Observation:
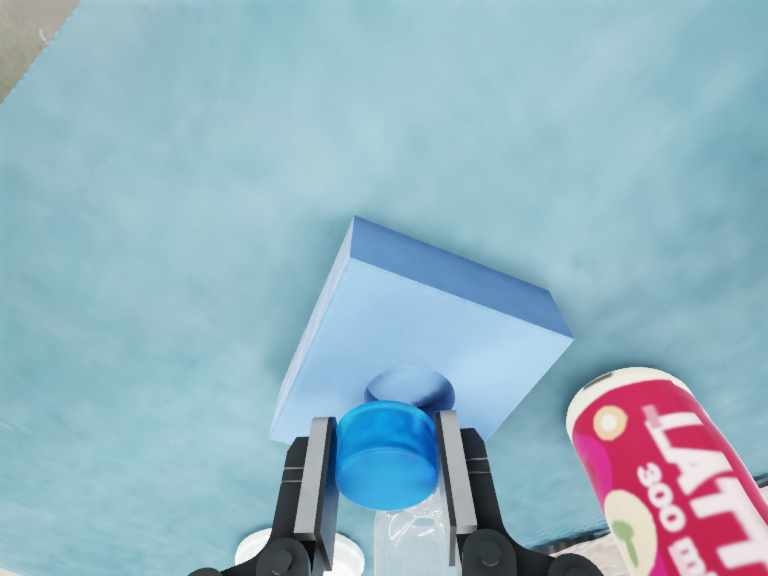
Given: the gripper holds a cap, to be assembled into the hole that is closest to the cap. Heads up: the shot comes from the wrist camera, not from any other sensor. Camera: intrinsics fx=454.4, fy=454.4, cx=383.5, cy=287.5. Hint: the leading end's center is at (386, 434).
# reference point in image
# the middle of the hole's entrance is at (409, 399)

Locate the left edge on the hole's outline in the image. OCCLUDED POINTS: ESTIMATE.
(363, 400)
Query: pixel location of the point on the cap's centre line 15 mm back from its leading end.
(386, 475)
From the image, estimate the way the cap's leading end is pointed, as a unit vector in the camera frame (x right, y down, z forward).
[-0.01, -0.54, 0.84]
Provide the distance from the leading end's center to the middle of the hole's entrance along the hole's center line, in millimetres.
20.8 mm
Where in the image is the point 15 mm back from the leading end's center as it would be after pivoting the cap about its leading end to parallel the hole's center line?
(386, 476)
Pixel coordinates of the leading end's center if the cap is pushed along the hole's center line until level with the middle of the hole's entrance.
(385, 386)
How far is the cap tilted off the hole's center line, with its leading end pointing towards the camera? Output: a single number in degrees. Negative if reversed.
-1
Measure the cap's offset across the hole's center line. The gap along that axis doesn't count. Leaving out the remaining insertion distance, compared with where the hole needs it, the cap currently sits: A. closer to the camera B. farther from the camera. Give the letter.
A
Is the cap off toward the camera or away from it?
toward
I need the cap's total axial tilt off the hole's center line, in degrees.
1°
